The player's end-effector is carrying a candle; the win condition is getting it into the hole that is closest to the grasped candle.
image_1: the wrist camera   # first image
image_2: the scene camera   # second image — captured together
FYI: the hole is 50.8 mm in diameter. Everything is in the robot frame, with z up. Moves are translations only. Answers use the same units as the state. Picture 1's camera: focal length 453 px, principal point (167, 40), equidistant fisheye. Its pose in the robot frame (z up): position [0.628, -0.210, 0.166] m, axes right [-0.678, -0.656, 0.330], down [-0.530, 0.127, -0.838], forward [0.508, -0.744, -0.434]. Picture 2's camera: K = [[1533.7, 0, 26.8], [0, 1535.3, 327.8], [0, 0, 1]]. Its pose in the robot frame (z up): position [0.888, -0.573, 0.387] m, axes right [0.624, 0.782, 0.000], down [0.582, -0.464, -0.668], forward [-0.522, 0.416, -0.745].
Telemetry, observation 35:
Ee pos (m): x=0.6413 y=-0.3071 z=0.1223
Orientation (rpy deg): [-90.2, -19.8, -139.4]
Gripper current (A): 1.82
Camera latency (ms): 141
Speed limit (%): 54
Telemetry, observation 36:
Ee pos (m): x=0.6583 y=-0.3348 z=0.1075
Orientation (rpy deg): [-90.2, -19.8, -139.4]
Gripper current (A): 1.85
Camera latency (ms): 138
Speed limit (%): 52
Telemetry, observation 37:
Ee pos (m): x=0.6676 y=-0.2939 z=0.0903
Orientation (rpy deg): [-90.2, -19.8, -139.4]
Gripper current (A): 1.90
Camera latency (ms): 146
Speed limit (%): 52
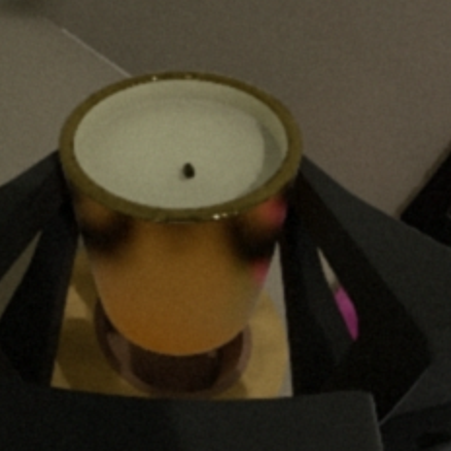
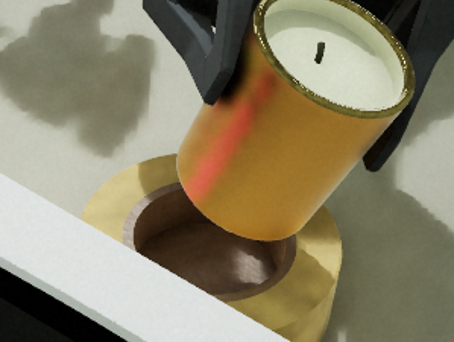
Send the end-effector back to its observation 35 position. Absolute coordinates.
x=0.6413 y=-0.3071 z=0.1223
